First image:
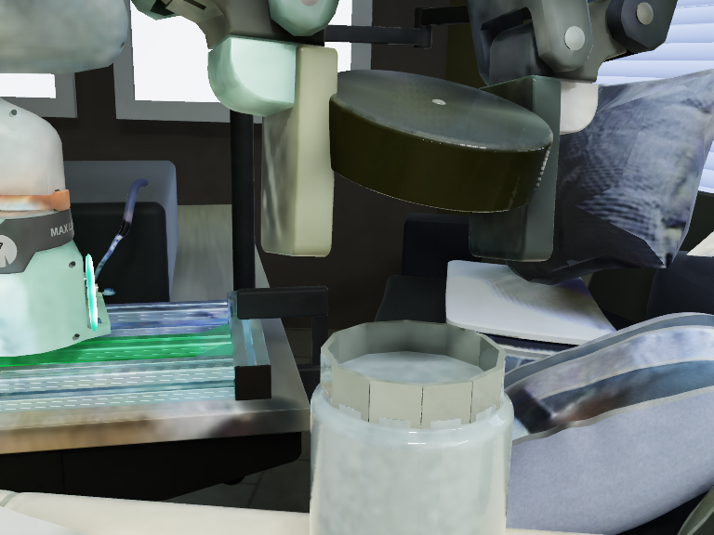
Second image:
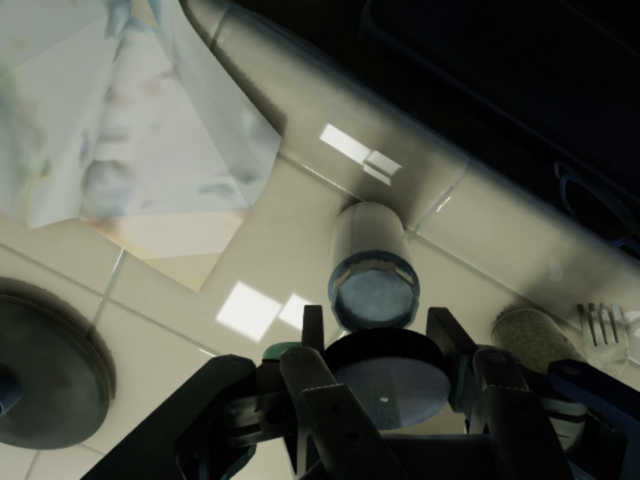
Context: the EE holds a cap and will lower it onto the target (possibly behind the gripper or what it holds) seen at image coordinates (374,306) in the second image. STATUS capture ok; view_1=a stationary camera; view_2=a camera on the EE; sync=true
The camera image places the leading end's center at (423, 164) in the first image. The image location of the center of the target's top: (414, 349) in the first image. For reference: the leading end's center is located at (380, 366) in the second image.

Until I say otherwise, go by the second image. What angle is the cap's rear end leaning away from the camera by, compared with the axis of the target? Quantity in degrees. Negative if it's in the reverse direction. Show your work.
Leading end at (380, 366)
10 mm back along its center line: (383, 392)
If it were straight, that would be at (382, 387)
The difference has a component of 6.3 px away from the camera
At about 2.33 px/mm, that's 6.3 / 2.33 = 2.7 mm
Its rear end leans asin(2.7 / 10) = 16° that way, so its leading end points towards the camera
Final answer: 16
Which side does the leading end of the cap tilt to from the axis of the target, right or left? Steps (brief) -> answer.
Leading end at (380, 366)
10 mm back along its center line: (383, 392)
If it were straight, that would be at (382, 387)
The difference has a component of 0.9 px right
At about 3.01 px/mm, that's 0.9 / 3.01 = 0.3 mm
Its rear end leans asin(0.3 / 10) = 2° that way, so its leading end points left
Final answer: Left
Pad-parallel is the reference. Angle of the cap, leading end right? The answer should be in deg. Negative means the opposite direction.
0
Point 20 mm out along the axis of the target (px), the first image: (417, 255)
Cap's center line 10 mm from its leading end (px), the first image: (435, 114)
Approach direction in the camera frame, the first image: [-0.02, 0.97, 0.25]
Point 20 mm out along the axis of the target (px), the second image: (377, 333)
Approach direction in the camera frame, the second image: [0.07, -0.40, 0.92]
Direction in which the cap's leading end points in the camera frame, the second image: [0.00, -0.63, 0.78]
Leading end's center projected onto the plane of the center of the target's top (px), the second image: (374, 307)
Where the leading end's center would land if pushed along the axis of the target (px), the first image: (415, 350)
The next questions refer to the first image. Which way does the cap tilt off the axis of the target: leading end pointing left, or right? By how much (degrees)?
Left, 11°
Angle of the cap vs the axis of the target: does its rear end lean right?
Yes
